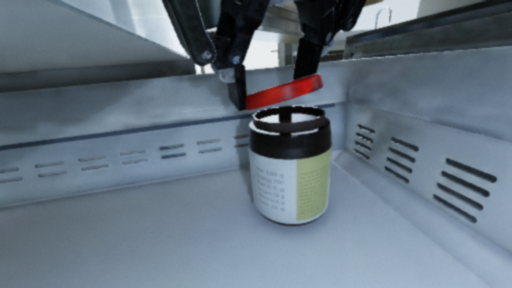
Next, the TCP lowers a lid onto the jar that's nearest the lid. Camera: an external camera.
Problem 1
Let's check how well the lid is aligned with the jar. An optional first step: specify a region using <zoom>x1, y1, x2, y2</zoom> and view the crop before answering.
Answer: <zoom>220, 30, 350, 160</zoom>
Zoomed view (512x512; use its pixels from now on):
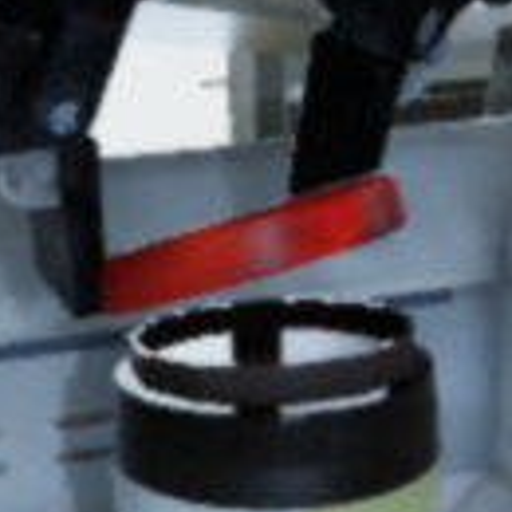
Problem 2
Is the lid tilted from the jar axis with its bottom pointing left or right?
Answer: Right
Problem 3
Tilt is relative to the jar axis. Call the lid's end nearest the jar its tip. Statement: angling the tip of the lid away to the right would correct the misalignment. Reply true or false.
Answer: false
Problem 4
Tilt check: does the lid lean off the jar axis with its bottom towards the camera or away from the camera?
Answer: Towards
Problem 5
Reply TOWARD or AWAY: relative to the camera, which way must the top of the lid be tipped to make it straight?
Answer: TOWARD
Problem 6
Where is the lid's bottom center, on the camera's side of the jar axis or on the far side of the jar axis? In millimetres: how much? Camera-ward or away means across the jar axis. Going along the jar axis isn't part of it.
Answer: Can't tell exactly from this view: probably between 1.0 mm to the far side and 16.0 mm to the far side. A closer look or another angle would help.
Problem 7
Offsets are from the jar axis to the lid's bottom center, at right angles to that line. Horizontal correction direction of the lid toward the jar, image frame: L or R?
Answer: R
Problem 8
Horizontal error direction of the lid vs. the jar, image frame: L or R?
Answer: L
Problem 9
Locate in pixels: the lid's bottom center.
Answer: [248, 270]
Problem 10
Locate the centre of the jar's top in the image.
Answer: [268, 325]
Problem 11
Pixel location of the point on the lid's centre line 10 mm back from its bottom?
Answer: [235, 222]
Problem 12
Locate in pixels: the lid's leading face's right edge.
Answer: [405, 223]
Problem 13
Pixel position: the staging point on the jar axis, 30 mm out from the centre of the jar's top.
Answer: [265, 168]
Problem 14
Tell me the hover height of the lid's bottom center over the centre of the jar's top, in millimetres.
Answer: 10.0 mm
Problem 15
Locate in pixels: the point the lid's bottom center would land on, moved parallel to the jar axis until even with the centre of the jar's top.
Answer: [249, 317]
